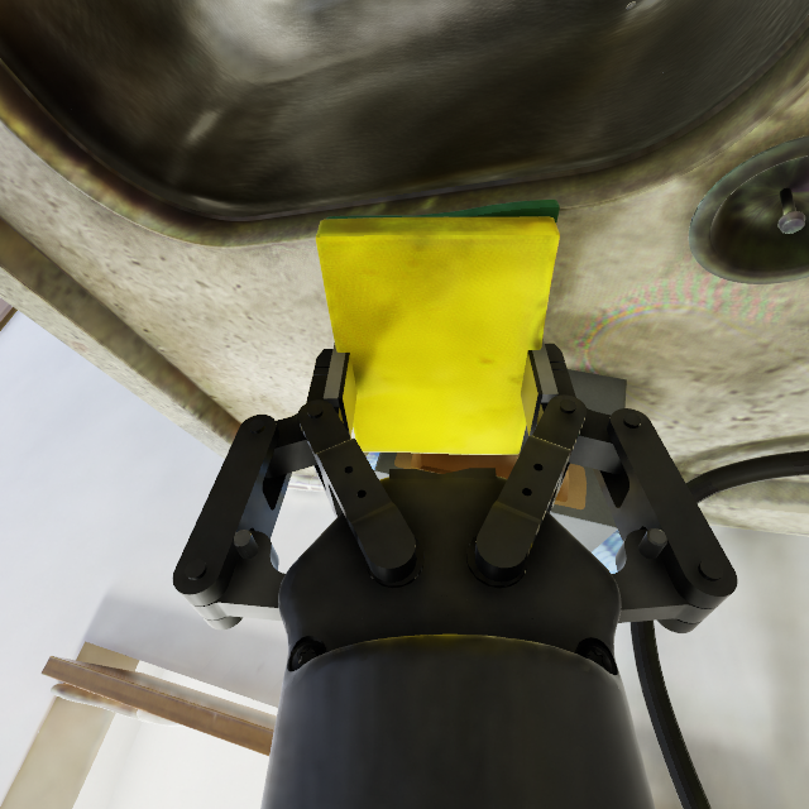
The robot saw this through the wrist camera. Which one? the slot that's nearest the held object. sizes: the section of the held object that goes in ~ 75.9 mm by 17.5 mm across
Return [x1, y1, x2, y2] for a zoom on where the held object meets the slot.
[260, 150, 690, 580]
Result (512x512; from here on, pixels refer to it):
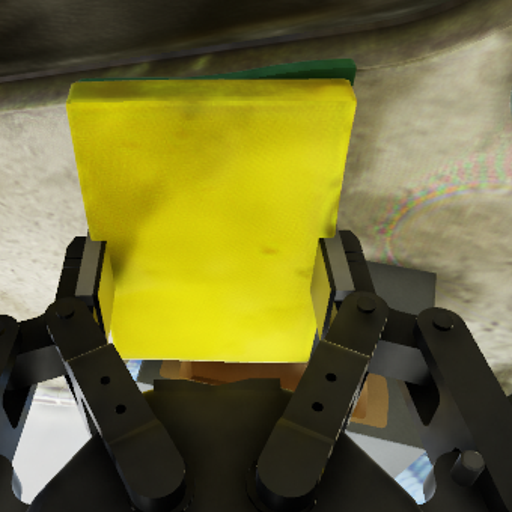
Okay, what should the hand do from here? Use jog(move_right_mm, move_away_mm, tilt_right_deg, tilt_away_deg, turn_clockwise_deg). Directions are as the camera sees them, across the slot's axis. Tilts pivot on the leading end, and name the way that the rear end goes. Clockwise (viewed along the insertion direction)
jog(25.9, -2.9, 1, -13, 13)
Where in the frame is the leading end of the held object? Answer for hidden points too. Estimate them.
[210, 347]
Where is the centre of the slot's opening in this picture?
[272, 378]
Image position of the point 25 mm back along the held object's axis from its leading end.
[210, 304]
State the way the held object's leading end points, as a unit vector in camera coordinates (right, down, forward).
[0.05, 0.68, 0.73]
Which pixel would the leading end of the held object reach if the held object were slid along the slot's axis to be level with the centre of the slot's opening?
[211, 364]
